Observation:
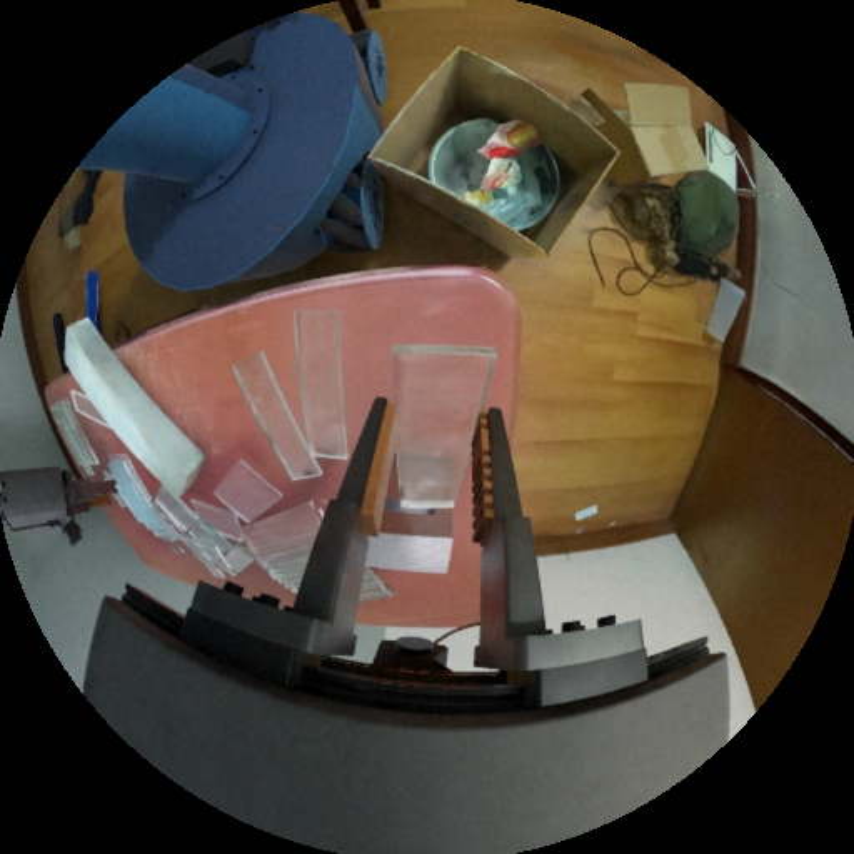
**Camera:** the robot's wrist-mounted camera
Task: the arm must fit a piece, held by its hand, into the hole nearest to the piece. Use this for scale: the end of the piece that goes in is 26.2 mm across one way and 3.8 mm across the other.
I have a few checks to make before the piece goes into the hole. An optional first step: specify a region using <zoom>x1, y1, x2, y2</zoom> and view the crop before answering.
<zoom>290, 320, 550, 580</zoom>
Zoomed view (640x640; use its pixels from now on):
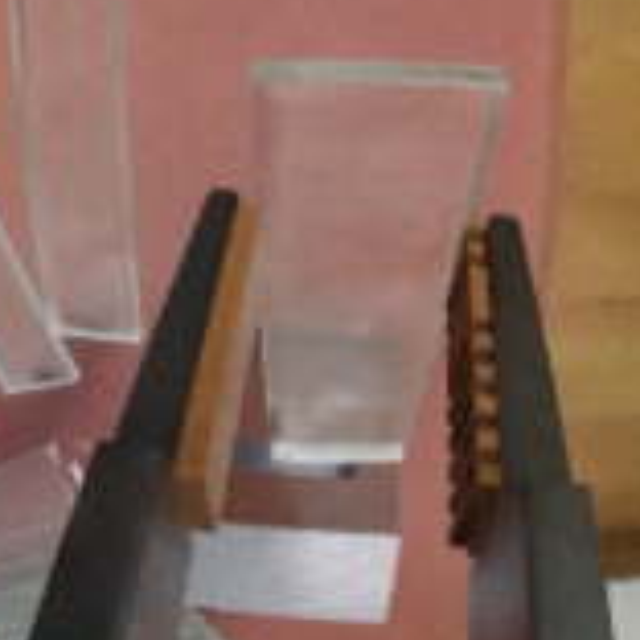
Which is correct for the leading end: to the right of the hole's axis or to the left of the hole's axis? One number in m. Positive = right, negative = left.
0.011
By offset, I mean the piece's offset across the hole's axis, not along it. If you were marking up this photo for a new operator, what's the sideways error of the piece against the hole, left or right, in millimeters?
Right, 11 mm
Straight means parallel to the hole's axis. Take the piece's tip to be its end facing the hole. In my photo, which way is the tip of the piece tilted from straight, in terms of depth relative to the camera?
Away from the camera
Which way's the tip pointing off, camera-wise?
Away from the camera.
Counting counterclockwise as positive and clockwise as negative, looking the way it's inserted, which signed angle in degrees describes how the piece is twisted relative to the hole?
5°
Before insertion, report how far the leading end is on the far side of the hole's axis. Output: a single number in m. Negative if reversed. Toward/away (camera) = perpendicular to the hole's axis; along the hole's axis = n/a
-0.001
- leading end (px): (337, 452)
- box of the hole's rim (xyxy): [201, 434, 359, 479]
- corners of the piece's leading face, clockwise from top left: (272, 444), (400, 443), (401, 460), (272, 461)
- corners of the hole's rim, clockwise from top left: (209, 434), (359, 447), (357, 479), (201, 465)
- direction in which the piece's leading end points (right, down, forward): [-0.04, 0.62, 0.78]
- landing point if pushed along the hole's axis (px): (336, 463)
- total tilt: 21 degrees
